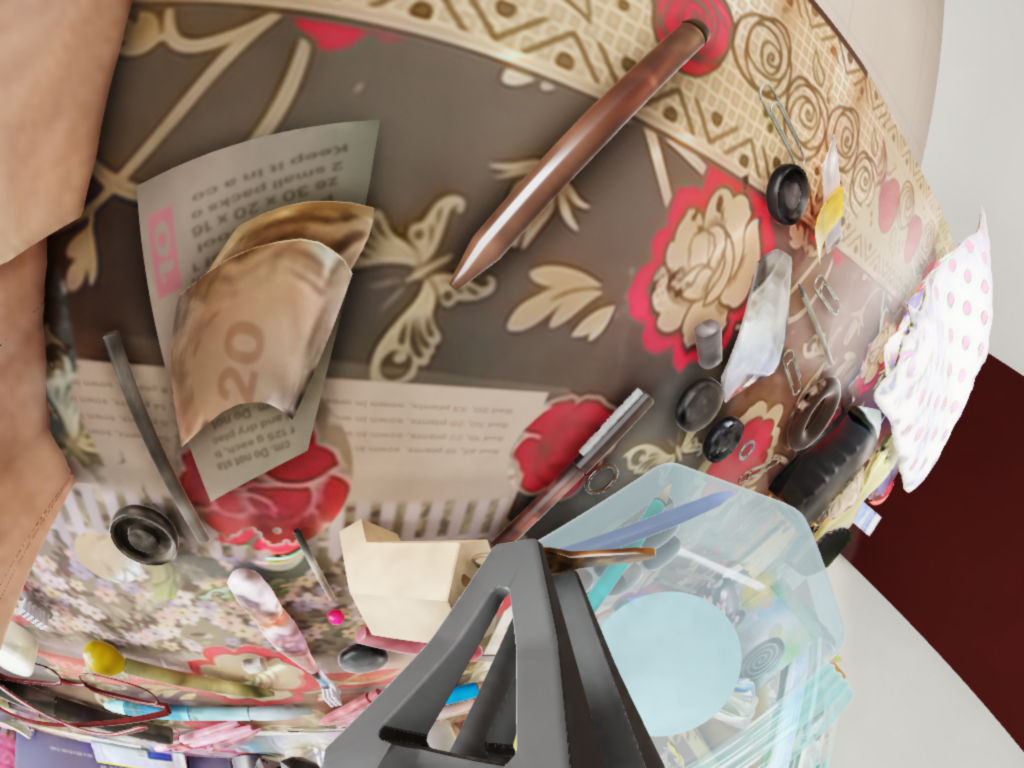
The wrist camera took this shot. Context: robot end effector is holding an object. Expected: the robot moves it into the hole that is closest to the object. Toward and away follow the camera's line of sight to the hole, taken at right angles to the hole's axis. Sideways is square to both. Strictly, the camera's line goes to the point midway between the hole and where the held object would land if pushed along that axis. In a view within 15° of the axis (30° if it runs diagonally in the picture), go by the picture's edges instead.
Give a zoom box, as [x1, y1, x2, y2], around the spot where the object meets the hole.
[380, 400, 670, 690]
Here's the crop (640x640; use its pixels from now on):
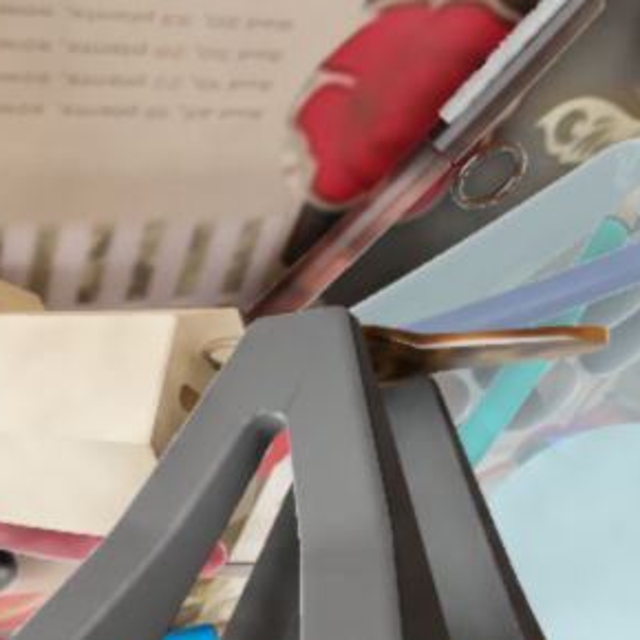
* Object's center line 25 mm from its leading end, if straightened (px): (376, 357)
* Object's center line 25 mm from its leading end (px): (376, 356)
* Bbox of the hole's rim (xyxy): [178, 385, 249, 454]
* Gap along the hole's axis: 0.3 mm
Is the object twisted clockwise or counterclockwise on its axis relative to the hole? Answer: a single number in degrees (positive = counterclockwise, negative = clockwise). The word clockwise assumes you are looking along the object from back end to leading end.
2
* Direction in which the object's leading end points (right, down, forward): [-0.92, 0.18, 0.35]
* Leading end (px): (207, 361)
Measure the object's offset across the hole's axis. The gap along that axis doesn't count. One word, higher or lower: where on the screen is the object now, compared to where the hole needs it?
higher
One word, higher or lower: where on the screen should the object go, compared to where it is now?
lower
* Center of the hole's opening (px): (216, 422)
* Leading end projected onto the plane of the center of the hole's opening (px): (205, 361)
